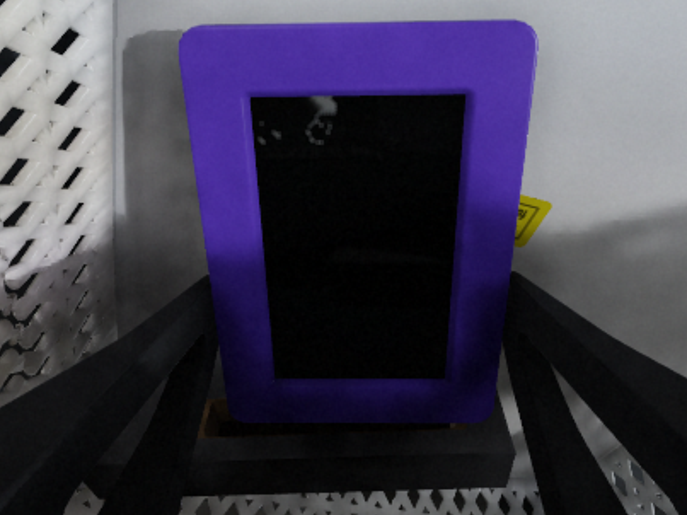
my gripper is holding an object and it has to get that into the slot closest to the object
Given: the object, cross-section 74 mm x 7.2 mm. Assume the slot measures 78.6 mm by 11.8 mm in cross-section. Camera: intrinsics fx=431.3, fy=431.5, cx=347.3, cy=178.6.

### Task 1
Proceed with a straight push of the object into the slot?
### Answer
Not yet. Tilt the object's back end 5.4° to the left and 13.4° toward the viewer, pivoting on its leading end. Move the object 9 mm to the left and 9 mm away from the viewer. Then guide it straight in.
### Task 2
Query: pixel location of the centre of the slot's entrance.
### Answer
(328, 413)
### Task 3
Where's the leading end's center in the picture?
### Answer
(359, 414)
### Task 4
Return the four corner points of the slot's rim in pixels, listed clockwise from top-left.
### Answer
(212, 400), (449, 390), (457, 428), (202, 437)
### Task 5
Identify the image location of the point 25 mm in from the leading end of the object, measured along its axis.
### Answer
(359, 343)
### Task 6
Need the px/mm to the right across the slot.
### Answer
3.2
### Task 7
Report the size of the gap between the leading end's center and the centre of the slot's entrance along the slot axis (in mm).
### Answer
12
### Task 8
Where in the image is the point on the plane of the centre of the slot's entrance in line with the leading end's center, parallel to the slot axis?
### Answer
(362, 436)
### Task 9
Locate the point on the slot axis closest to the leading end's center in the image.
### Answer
(324, 391)
